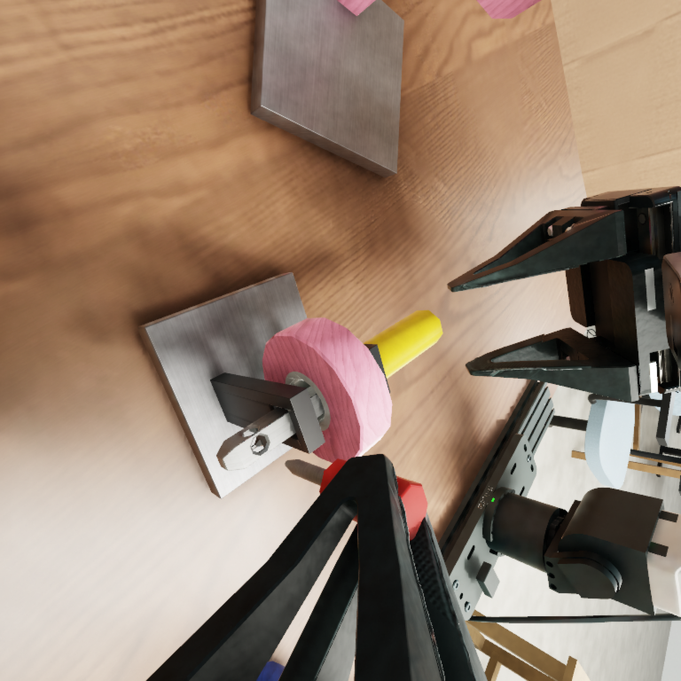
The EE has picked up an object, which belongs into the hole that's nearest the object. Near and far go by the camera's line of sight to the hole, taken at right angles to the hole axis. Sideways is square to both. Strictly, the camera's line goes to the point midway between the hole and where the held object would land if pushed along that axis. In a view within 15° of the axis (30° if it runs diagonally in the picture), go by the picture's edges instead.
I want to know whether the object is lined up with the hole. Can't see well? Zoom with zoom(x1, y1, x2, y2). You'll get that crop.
zoom(200, 390, 330, 520)
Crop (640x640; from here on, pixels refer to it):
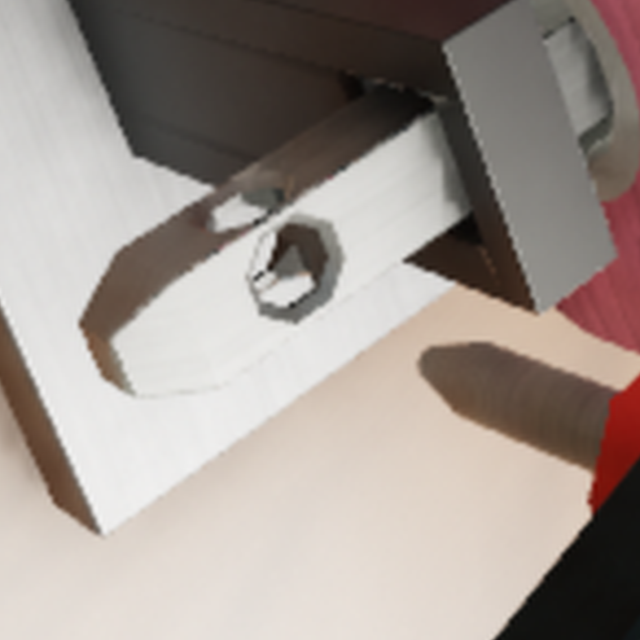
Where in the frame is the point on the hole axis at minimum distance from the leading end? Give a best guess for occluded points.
[459, 338]
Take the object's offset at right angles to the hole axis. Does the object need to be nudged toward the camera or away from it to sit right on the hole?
Away from it
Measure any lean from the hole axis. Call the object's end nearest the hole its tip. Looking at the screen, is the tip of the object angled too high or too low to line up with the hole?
Too low
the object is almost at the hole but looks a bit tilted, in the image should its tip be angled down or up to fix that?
its tip should be angled up.
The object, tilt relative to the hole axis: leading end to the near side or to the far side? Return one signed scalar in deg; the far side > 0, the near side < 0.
-1
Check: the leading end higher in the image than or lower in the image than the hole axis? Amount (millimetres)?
2.4 mm lower
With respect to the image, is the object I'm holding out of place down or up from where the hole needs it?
down
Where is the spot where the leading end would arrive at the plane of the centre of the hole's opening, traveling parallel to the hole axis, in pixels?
[267, 288]
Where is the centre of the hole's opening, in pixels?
[296, 267]
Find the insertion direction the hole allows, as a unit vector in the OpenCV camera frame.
[-0.66, -0.02, 0.75]
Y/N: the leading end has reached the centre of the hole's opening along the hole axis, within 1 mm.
no
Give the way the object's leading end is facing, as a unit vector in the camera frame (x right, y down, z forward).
[-0.68, 0.00, 0.73]
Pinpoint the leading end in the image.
[429, 361]
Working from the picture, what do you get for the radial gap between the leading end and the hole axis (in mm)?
3.0
